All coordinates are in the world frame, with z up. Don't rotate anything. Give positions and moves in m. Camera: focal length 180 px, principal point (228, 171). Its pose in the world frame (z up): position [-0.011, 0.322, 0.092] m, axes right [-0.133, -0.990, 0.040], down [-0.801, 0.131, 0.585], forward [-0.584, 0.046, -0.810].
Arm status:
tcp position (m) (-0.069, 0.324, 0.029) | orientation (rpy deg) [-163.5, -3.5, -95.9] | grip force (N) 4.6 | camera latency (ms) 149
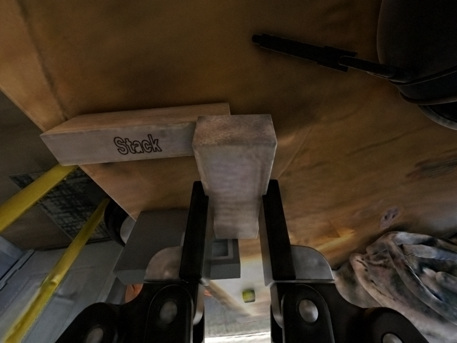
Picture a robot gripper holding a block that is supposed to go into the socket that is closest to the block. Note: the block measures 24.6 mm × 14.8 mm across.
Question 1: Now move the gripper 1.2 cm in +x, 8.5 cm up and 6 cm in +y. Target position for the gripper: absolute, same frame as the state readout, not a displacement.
(-0.057, 0.384, 0.114)

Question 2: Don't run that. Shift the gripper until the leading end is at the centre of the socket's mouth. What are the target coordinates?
(-0.070, 0.343, 0.038)
